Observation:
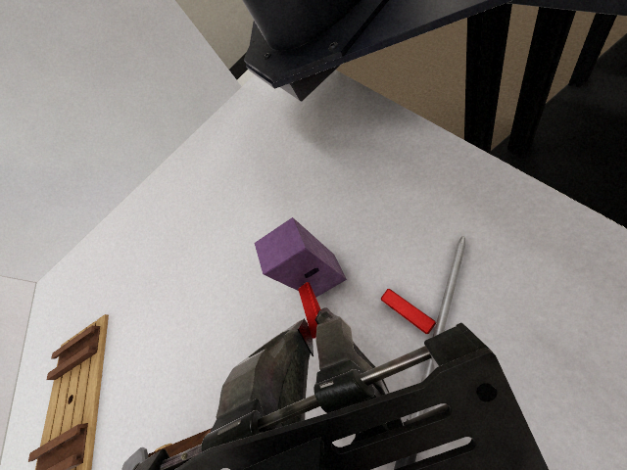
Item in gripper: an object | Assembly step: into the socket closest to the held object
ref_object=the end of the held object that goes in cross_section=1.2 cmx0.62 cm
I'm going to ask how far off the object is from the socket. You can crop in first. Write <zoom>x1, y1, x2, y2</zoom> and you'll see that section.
<zoom>240, 250, 340, 350</zoom>
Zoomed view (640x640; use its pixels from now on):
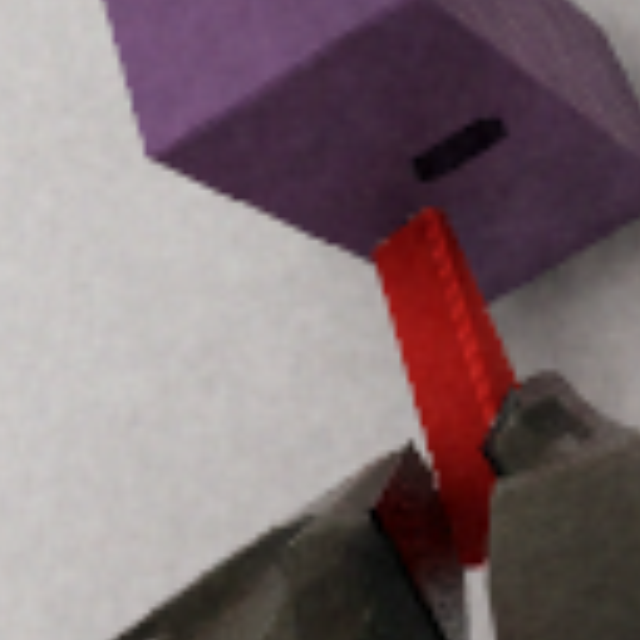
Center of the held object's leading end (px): [405, 226]
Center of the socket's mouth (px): [458, 149]
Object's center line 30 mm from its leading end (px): [485, 449]
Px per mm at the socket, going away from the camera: 3.7
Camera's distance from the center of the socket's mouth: 21.0 cm
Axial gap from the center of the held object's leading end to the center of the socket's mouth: 3.1 mm
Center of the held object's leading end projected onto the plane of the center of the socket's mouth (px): [398, 205]
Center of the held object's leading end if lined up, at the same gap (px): [466, 170]
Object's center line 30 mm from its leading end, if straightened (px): [488, 447]
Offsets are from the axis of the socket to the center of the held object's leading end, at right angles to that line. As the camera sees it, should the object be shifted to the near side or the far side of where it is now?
the near side
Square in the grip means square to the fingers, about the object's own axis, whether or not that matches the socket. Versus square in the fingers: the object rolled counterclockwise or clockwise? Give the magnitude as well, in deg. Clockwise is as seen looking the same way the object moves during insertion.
Unclear from this view: somewhere between 7 degrees counterclockwise and 38 degrees counterclockwise. A closer look or another angle would help.
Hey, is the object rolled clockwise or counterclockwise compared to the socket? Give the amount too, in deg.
Hard to tell from this view: probably between 10 degrees counterclockwise and 41 degrees counterclockwise. I'd look again from closer, or from another side.
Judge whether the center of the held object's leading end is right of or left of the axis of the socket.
Left
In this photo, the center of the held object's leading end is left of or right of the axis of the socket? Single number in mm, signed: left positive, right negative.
9.6
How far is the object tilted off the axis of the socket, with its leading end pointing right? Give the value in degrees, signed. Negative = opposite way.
1
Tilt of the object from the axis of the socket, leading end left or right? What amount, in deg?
Right, 1 degree
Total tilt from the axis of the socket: 1 degree
